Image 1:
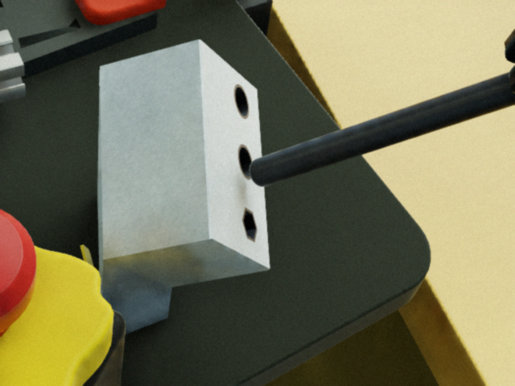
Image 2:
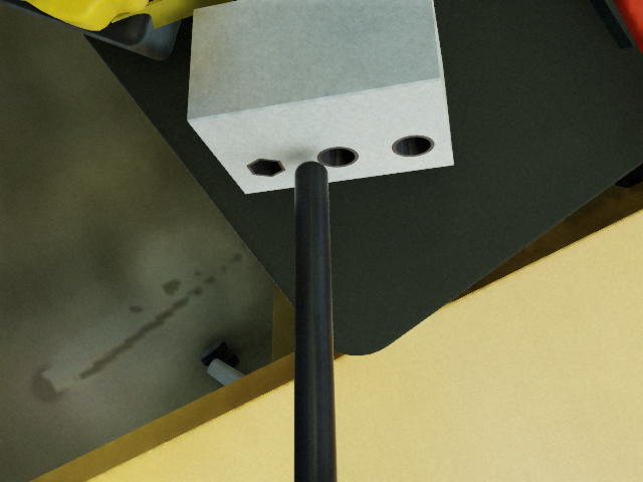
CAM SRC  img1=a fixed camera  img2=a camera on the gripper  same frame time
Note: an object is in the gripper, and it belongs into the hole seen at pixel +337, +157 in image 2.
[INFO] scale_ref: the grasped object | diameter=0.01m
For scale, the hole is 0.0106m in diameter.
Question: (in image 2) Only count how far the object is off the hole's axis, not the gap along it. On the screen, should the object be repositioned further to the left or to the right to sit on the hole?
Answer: It should be repositioned further to the right.

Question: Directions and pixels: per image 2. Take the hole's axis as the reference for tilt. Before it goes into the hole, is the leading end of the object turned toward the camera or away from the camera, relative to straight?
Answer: away

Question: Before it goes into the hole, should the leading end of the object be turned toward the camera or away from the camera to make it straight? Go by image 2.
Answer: toward

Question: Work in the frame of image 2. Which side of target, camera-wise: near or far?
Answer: Near.

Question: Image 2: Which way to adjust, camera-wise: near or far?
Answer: Far.
